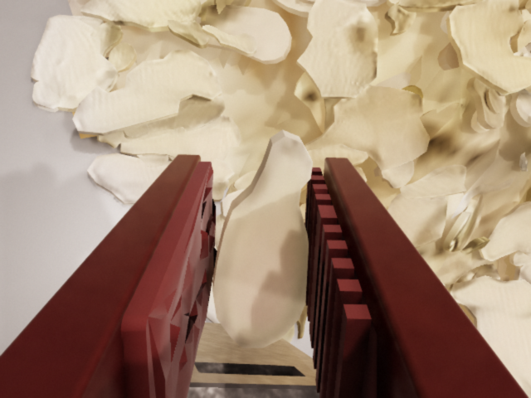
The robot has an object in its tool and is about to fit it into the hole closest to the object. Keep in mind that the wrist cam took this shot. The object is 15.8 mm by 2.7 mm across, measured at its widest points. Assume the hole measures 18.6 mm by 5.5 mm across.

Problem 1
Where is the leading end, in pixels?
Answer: (254, 343)
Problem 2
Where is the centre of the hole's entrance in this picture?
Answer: (250, 369)
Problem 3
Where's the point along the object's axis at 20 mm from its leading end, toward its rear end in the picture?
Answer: (272, 229)
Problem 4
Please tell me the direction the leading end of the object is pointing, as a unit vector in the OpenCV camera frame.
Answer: [-0.15, 0.96, 0.25]
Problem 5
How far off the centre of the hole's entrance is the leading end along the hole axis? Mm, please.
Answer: 4.2 mm
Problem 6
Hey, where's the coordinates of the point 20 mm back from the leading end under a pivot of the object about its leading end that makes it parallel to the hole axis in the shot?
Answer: (272, 223)
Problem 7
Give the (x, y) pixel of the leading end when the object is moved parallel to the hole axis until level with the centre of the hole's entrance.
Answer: (250, 369)
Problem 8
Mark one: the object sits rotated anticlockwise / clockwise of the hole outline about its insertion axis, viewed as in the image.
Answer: clockwise
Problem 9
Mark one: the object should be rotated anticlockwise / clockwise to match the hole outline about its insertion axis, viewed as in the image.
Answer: anticlockwise
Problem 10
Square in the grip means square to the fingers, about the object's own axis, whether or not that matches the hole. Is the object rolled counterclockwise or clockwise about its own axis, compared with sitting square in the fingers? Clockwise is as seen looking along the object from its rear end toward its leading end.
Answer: counterclockwise
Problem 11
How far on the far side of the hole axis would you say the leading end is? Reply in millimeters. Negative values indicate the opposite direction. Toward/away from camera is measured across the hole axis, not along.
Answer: 0.0
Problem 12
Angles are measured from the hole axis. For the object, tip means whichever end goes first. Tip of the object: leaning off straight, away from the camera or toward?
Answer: Away
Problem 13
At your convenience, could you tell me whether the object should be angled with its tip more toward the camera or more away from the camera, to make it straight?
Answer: Toward
